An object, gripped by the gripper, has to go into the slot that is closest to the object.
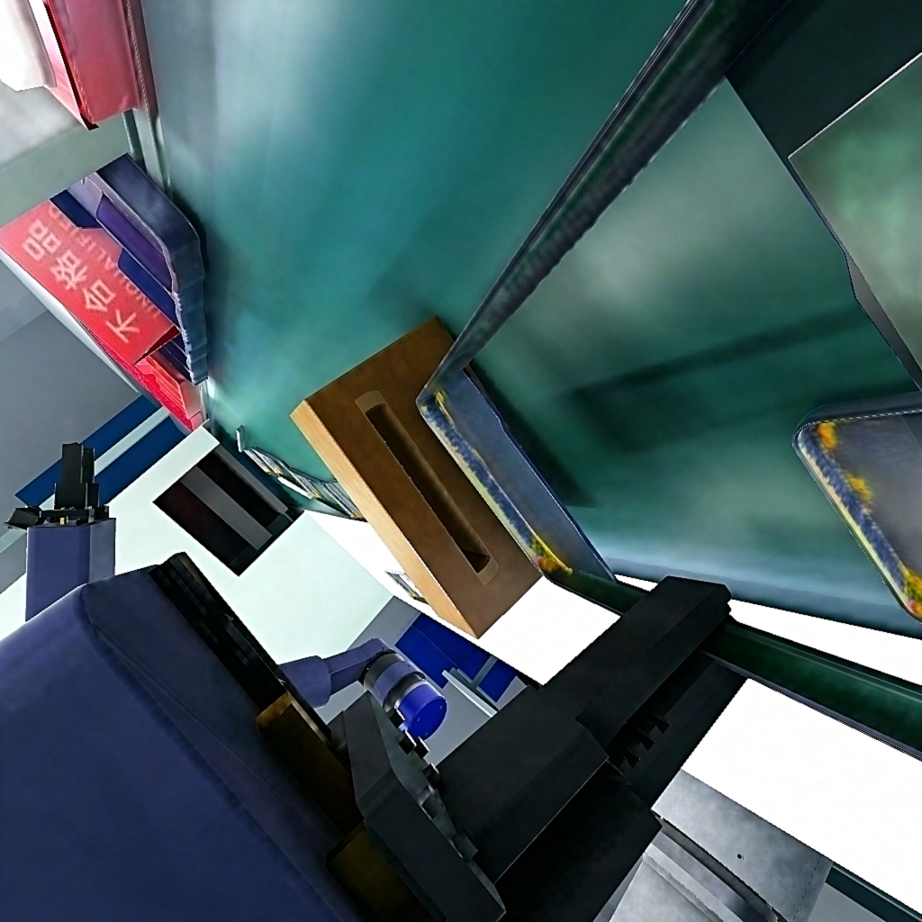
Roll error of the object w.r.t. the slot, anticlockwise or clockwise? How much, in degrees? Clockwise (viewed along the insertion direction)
anticlockwise, 1 deg

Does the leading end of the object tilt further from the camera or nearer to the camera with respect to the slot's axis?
further

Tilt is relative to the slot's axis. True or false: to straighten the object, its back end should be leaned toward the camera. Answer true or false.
false

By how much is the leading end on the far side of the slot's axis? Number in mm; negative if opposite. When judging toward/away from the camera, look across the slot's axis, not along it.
10

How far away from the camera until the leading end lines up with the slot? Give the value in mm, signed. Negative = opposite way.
-10

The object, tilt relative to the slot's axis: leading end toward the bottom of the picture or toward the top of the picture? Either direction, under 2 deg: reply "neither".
neither
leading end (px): (488, 487)
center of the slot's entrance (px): (431, 489)
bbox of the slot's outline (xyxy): [364, 400, 493, 574]
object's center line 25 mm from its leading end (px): (508, 486)
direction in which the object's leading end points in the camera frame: [-0.19, 0.05, 0.98]
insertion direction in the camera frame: [-0.42, 0.05, 0.91]
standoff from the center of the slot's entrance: 30 mm
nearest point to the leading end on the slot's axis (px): (463, 489)
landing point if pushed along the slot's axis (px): (454, 487)
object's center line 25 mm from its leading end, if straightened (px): (526, 486)
